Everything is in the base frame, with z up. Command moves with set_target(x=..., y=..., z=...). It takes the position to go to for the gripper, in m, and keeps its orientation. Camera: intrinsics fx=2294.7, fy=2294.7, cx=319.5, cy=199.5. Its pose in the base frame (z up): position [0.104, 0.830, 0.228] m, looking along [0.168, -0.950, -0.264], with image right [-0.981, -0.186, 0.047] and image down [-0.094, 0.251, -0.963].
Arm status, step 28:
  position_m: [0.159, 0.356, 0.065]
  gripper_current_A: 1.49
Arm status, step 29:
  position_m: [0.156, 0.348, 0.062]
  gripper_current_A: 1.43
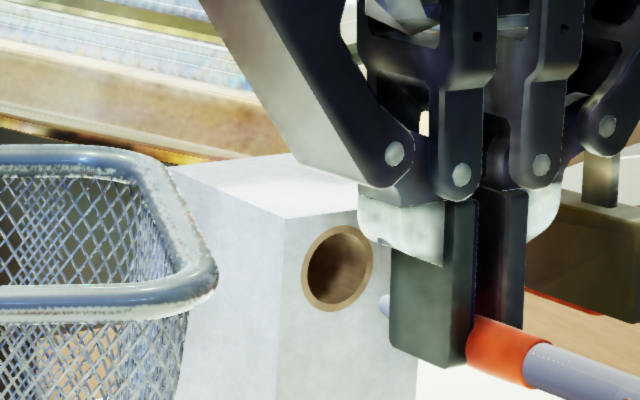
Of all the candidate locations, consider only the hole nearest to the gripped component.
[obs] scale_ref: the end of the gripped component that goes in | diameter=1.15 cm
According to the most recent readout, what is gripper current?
1.43 A
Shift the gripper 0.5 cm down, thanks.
set_target(x=0.156, y=0.348, z=0.057)
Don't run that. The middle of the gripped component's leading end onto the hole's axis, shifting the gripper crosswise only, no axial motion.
set_target(x=0.163, y=0.355, z=0.070)
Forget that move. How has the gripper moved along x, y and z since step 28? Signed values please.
[-0.003, -0.008, -0.003]
